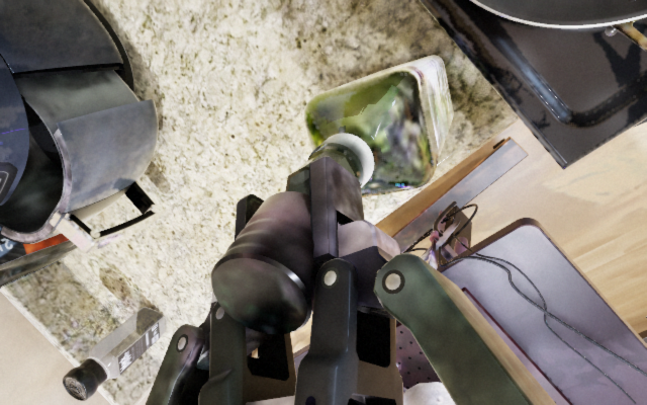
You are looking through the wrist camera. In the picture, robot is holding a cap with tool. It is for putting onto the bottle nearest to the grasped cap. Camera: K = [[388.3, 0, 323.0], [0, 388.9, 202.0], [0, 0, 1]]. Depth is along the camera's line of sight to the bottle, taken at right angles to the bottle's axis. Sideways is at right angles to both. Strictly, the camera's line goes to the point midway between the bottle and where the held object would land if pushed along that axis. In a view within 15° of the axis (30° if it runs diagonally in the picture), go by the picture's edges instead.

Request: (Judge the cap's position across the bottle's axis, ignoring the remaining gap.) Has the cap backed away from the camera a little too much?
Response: No
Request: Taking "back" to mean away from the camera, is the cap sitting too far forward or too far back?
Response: too far forward
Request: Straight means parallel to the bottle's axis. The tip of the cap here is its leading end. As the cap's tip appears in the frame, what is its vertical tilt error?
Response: Tip tilted up
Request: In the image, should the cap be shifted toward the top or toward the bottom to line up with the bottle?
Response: Toward the top
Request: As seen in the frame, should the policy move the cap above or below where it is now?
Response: Above
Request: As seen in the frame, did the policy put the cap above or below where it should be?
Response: Below
